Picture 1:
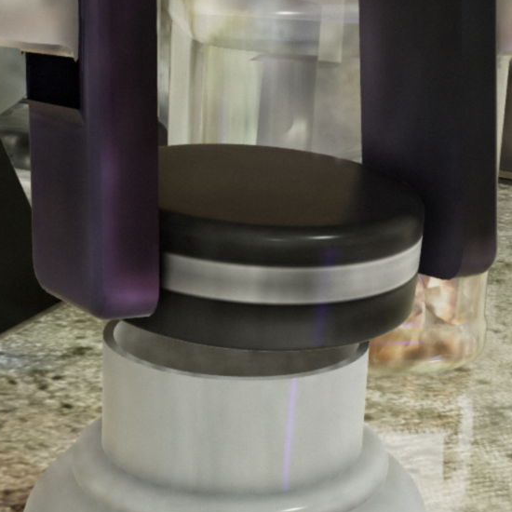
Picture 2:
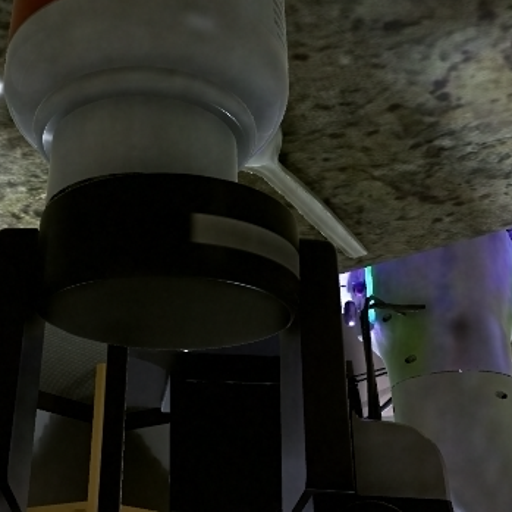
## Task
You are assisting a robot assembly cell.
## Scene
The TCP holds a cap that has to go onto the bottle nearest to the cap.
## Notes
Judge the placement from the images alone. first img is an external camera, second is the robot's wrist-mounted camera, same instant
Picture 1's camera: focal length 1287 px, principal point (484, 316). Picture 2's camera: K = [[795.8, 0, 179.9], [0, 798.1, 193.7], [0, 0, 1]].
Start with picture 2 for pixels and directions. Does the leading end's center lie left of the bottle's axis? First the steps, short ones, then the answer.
Leading end at (169, 229), bottle at (141, 221)
Gap along the axis ≈ 3.5 mm
Pushed straight on, it lands at (169, 209)
Its miss has a component of 27.7 px right
Scale that way ≈ 6.21 px/mm
Offset = 27.7 / 6.21 = 4.5 mm
Answer: No

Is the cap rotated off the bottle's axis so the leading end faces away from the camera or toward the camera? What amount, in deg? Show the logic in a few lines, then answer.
Leading end at (169, 229)
10 mm back along its center line: (167, 290)
If it were straight, that would be at (167, 288)
The difference has a component of 1.4 px away from the camera
At about 2.5 px/mm, that's 1.4 / 2.5 = 0.6 mm
Its tail end leans asin(0.6 / 10) = 3° that way, so its leading end points toward the camera
Answer: Toward, 3°

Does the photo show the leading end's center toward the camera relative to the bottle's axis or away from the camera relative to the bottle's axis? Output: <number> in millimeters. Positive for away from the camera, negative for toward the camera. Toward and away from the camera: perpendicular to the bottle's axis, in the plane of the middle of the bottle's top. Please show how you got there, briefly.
Picture 2: leading end at (169, 229), bottle at (141, 221)
Picture 1: leading end at (254, 292), bottle at (238, 333)
Let g be the gap along the axis, d the offset away from picture 2's camera, and s the offset to the right in picture 2
s ≈ 4.5 mm
In picture 2 it looks 1.0 mm out along the axis: 0.89 g + 0.45 d - 0.01 s = 1.0
In picture 1 it looks 5.3 mm out along the axis: 0.95 g - 0.28 d + 0.15 s = 5.3
Solving: g = 3.5 mm, d = -4.6 mm
Answer: -4.6

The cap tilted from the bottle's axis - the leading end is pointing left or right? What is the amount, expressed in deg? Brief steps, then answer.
Leading end at (169, 229)
10 mm back along its center line: (167, 290)
If it were straight, that would be at (167, 288)
The difference has a component of 0.1 px left
At about 6.63 px/mm, that's 0.1 / 6.63 = 0.0 mm
Its tail end leans asin(0.0 / 10) = 0° that way
Answer: 0°
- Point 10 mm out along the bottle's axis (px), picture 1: (241, 254)
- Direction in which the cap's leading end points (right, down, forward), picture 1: [-0.12, 0.93, 0.34]
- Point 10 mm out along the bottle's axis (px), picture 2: (139, 278)
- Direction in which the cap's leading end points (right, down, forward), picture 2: [0.02, -0.90, 0.43]
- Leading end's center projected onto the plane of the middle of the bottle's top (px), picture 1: (253, 318)
